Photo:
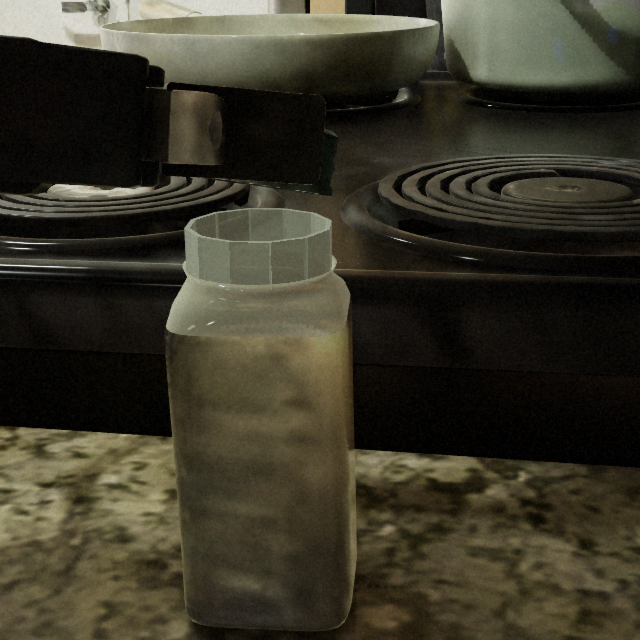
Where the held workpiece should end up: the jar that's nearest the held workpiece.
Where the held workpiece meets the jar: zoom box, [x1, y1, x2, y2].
[120, 20, 460, 360]
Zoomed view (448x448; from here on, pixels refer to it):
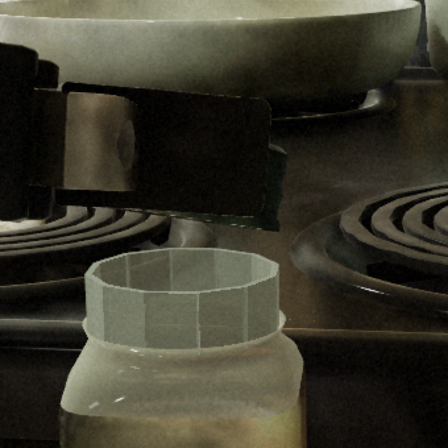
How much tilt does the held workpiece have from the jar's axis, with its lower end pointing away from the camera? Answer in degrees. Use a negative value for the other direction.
-12
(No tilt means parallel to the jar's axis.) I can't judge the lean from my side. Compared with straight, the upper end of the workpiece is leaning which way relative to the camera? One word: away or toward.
away
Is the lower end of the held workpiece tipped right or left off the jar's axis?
left
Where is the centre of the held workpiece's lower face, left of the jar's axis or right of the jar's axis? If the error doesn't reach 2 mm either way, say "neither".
left
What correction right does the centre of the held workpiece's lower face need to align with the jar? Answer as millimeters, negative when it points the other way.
3
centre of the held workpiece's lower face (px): (166, 216)
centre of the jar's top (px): (183, 269)
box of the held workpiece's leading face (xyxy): [52, 199, 279, 233]
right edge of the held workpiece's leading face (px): (279, 233)
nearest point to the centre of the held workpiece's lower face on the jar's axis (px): (181, 215)
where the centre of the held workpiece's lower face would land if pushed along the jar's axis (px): (168, 269)
